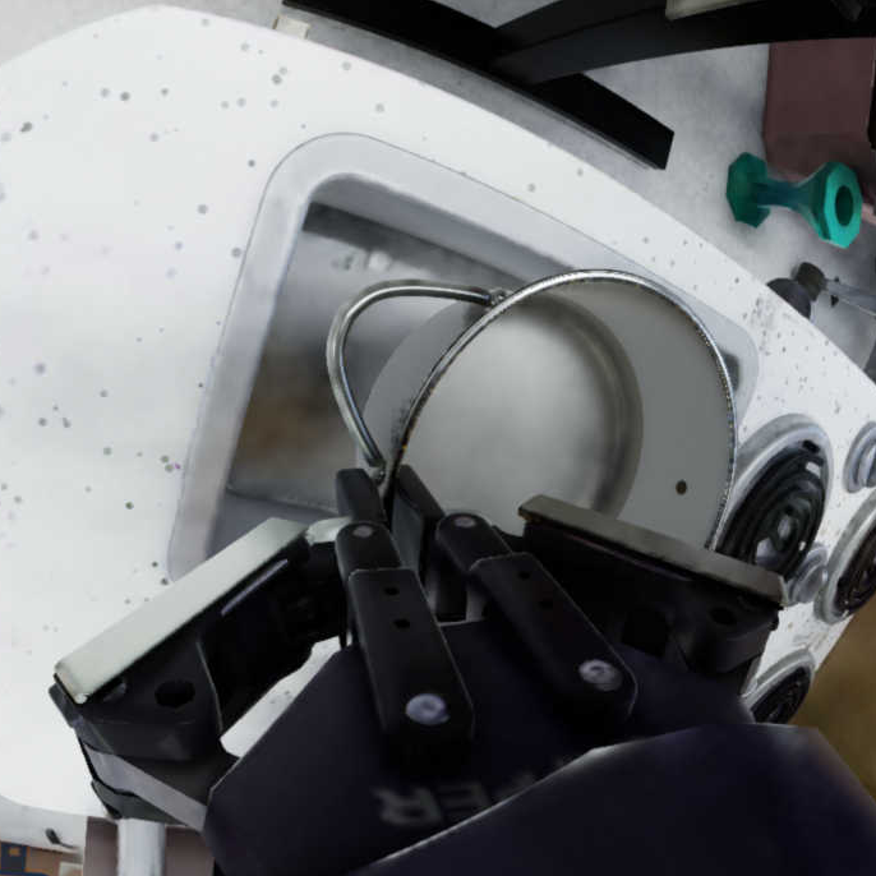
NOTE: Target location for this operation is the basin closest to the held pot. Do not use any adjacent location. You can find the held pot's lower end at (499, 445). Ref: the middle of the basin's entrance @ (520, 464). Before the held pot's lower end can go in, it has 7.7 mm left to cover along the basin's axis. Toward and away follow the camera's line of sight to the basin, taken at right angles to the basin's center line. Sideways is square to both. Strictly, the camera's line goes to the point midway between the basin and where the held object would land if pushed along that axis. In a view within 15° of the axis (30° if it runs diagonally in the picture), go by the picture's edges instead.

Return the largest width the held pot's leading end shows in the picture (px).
270
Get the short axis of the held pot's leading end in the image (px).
229
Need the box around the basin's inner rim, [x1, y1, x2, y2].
[194, 163, 749, 635]
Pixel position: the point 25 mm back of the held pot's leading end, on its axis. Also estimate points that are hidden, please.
(532, 464)
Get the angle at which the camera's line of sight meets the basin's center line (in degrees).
40
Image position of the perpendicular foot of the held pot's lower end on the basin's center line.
(530, 472)
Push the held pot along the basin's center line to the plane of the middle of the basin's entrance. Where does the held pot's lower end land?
(490, 437)
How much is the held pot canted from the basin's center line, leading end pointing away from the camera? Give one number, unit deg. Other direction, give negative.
6
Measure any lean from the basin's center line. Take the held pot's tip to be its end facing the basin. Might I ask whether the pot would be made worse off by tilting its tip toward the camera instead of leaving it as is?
No
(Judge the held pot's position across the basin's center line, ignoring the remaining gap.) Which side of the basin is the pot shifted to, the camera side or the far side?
The camera side, 20 mm.
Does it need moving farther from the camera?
Yes.
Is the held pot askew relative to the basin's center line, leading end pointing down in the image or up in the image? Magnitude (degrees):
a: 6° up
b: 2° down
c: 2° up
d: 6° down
d
